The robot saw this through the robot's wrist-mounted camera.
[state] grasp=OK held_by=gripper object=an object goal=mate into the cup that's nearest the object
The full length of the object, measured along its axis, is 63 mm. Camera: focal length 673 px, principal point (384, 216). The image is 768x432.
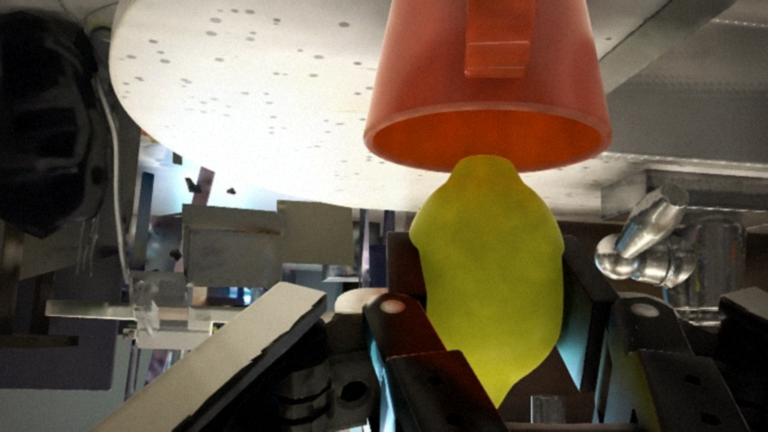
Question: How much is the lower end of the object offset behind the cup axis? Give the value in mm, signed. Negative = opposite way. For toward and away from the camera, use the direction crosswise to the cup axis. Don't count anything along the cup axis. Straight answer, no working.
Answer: 7.6
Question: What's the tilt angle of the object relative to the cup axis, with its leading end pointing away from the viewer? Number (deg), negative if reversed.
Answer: 0
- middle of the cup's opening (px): (484, 147)
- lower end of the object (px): (484, 156)
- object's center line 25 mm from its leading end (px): (484, 256)
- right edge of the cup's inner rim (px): (600, 146)
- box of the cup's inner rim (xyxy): [372, 110, 602, 173]
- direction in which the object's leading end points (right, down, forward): [0.03, -0.98, 0.17]
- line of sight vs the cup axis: 74 deg
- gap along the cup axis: 0.4 mm
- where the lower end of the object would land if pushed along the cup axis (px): (484, 155)
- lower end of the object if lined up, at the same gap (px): (484, 148)
